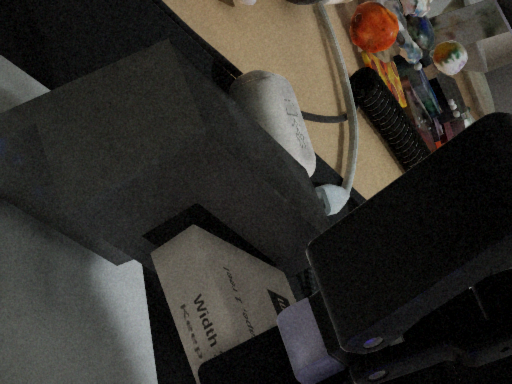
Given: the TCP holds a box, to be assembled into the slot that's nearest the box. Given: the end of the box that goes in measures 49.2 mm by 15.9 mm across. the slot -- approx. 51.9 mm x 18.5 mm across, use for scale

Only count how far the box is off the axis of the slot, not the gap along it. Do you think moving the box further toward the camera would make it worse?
No

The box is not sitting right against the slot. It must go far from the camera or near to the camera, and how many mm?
Near to the camera, by 2.8 mm.

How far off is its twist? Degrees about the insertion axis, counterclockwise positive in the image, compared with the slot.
+6

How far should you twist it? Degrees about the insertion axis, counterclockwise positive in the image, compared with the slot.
-6

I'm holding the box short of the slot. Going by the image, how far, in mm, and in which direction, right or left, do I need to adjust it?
0.6 mm, left

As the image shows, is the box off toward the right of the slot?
Yes
